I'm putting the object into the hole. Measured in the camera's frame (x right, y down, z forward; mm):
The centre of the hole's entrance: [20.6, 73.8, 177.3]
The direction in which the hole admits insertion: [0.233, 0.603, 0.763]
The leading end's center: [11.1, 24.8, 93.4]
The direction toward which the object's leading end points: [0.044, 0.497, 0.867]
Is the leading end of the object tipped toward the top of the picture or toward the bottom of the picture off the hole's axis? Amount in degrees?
Up, 8°
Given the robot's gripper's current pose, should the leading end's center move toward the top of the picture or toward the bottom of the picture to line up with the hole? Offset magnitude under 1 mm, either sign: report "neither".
Up
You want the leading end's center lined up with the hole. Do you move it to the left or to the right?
Left
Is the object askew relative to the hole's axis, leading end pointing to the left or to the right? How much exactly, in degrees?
Left, 11°
